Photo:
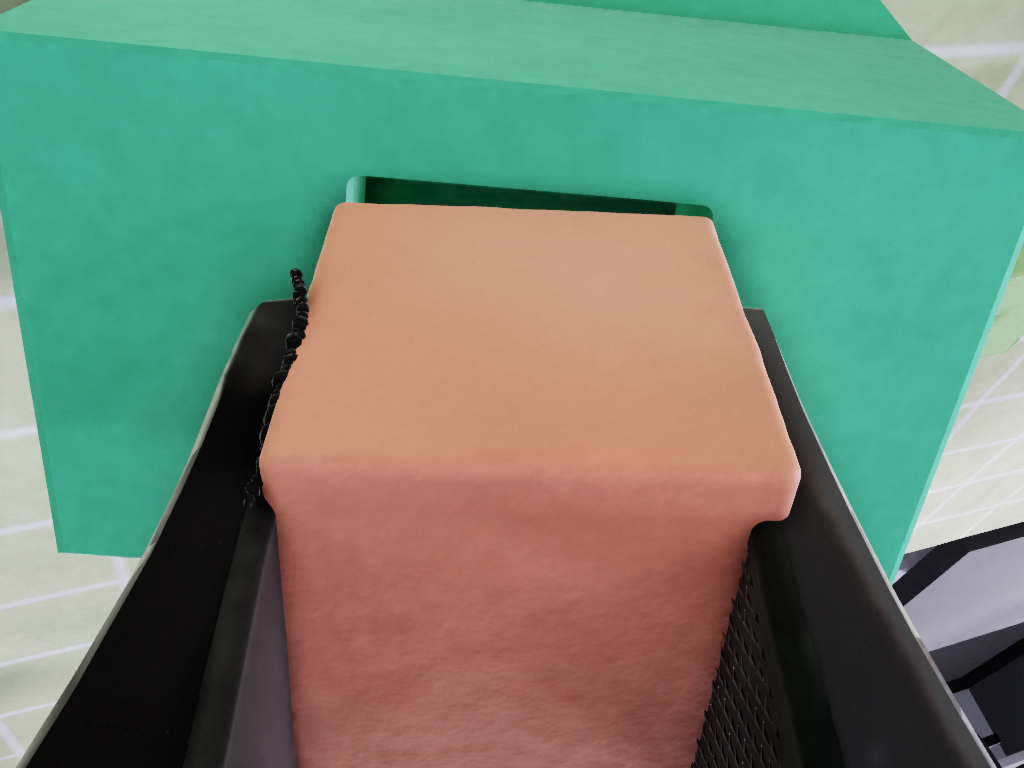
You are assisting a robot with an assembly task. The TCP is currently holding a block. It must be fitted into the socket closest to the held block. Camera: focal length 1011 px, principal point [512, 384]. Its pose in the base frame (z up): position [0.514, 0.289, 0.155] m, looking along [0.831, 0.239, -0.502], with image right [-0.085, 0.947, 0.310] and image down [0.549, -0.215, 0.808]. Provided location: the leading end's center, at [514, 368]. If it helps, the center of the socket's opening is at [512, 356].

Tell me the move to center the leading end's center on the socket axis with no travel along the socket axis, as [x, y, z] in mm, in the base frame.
[1.9, -0.3, 0.9]

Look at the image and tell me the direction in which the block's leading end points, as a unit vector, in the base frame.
[0.34, 0.32, -0.88]

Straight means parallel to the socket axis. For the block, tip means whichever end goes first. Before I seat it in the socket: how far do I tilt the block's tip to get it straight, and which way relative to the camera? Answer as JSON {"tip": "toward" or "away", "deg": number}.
{"tip": "away", "deg": 6}

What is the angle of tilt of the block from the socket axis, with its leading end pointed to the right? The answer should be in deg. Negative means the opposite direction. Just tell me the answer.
0

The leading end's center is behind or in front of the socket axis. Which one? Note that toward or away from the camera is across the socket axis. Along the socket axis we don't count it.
in front

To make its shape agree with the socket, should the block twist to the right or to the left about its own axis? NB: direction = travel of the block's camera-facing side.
right

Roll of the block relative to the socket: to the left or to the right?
left

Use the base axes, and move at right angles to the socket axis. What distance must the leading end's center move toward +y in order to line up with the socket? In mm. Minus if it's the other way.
-0.3

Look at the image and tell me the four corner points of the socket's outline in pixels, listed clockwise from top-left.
[342, 171], [716, 206], [652, 507], [338, 484]

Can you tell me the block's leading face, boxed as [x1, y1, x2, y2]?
[329, 199, 717, 504]

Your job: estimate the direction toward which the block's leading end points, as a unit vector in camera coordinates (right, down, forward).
[0.00, -0.59, 0.81]

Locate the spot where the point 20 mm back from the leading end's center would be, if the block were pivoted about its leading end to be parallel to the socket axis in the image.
[516, 488]

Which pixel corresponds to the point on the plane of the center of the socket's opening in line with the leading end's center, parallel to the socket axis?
[513, 338]
